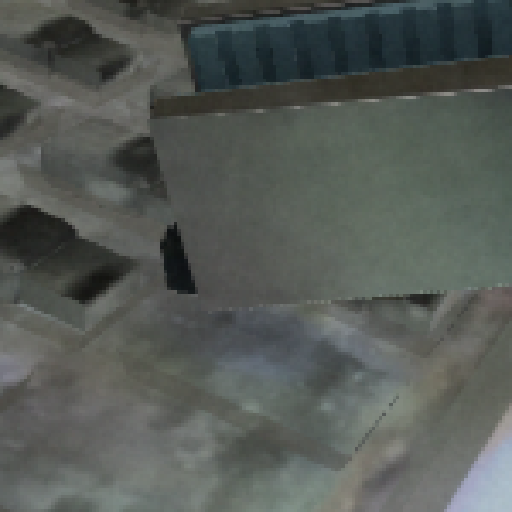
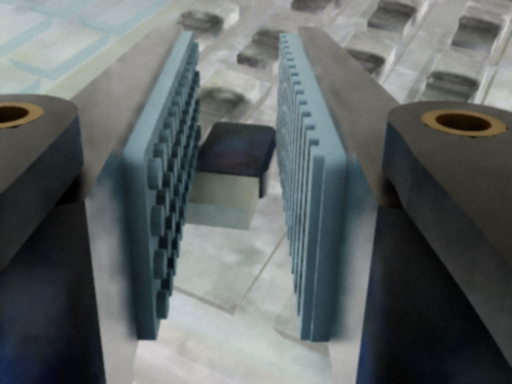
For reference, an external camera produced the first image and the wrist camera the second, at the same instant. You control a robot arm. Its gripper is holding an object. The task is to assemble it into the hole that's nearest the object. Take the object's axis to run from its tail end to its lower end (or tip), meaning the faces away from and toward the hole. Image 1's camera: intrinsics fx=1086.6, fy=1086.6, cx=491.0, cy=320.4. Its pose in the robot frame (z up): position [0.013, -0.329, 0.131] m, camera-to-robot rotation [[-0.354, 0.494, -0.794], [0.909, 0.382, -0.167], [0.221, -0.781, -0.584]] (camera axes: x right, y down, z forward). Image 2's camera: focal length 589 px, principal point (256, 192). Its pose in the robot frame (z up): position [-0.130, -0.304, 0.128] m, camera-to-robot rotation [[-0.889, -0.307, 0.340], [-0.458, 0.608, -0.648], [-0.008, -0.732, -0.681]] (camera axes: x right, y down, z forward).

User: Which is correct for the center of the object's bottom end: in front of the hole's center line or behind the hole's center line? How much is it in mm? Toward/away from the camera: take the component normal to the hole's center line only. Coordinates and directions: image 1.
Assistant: Behind, 0.4 mm
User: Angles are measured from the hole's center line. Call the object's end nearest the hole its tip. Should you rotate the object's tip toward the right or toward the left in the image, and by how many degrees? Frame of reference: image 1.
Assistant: Toward the left, 10.1°
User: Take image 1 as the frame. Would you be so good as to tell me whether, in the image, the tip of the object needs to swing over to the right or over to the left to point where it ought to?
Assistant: It needs to swing 10.1° over to the left.
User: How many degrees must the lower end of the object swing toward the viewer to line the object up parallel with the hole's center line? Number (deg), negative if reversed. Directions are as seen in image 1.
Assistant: -0.9
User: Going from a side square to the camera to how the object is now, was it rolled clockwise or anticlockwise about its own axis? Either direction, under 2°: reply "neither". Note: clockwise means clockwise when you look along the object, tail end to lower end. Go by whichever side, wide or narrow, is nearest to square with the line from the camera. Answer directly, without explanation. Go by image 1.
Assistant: Clockwise
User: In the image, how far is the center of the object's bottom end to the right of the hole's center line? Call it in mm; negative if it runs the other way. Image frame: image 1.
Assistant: 1.7
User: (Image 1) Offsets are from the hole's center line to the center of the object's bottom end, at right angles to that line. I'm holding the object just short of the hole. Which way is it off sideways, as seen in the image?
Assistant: Right.
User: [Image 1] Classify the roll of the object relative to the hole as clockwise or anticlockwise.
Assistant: Anticlockwise
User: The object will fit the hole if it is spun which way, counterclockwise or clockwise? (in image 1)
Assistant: clockwise
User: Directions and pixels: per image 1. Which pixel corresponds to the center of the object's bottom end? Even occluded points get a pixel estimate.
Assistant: (294, 273)
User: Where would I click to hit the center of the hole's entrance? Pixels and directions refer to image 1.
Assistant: (268, 359)
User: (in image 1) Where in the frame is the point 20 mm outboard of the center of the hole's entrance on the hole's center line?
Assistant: (285, 232)
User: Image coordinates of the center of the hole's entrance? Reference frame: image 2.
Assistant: (232, 232)
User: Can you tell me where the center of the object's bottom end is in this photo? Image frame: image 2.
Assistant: (231, 188)
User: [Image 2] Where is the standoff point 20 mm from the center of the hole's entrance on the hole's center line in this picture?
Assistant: (229, 158)
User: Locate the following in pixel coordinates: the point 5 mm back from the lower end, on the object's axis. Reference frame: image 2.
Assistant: (231, 165)
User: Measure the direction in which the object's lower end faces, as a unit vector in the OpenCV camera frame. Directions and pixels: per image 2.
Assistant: [-0.01, 0.84, 0.54]
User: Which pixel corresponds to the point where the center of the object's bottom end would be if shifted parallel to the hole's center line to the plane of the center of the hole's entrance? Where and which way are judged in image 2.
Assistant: (234, 238)
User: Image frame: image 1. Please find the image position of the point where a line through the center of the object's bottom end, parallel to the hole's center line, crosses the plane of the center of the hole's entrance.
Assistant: (282, 359)
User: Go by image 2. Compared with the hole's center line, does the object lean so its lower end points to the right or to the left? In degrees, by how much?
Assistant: Left, 1.8°
